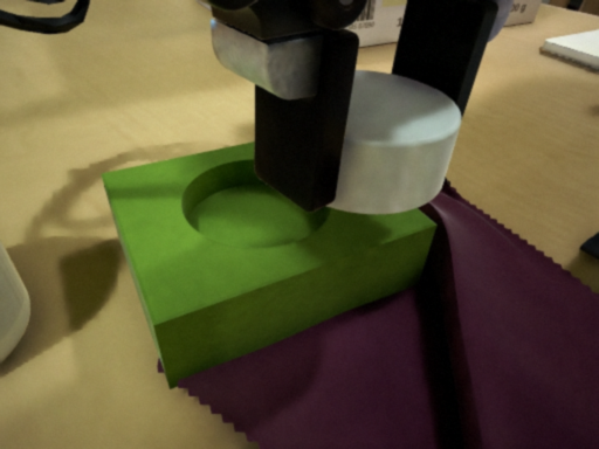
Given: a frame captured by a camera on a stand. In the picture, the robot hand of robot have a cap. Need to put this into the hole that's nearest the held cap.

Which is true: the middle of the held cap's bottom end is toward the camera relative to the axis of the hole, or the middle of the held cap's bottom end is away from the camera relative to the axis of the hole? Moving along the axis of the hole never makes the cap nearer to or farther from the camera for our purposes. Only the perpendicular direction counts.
toward

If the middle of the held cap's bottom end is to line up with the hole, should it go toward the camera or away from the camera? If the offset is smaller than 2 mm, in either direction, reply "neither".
away

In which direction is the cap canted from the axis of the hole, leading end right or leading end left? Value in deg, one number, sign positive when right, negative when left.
0

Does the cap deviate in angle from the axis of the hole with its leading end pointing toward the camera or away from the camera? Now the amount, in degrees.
toward, 1°

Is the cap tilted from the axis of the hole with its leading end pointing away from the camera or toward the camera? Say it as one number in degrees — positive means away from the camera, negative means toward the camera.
-1
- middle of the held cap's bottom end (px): (359, 165)
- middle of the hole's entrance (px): (257, 197)
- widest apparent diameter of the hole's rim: 150 px
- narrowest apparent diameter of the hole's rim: 88 px
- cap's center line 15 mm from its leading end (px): (368, 113)
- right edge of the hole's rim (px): (331, 203)
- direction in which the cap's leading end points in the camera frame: [-0.06, 0.78, 0.62]
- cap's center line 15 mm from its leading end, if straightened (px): (367, 113)
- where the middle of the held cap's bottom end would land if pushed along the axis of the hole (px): (349, 228)
